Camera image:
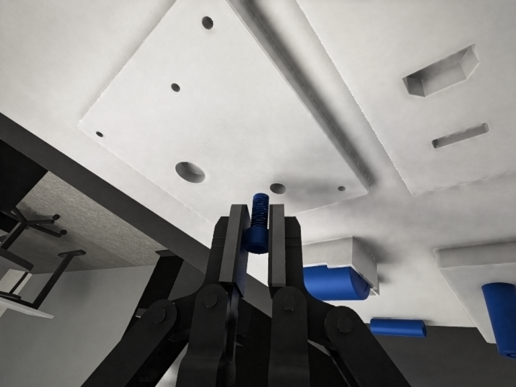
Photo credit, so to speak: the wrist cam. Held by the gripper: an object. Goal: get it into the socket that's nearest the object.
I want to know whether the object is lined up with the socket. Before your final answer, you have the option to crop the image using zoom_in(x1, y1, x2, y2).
zoom_in(220, 140, 330, 250)
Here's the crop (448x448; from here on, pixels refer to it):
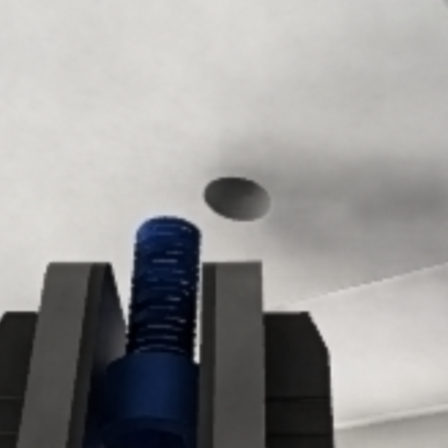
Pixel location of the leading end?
(168, 232)
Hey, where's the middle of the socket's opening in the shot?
(237, 200)
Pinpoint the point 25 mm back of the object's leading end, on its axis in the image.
(155, 414)
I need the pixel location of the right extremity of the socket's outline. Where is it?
(271, 208)
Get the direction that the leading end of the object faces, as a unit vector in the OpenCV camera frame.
[0.07, -0.81, 0.59]
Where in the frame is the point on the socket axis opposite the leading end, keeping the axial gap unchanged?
(224, 256)
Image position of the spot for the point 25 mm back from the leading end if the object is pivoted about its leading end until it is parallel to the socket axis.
(120, 407)
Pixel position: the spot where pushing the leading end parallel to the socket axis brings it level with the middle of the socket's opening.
(184, 177)
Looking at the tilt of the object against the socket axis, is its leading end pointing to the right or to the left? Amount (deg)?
Left, 9°
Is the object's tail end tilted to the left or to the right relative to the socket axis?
Right
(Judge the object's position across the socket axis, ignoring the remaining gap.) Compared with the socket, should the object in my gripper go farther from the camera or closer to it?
It should go farther from the camera.
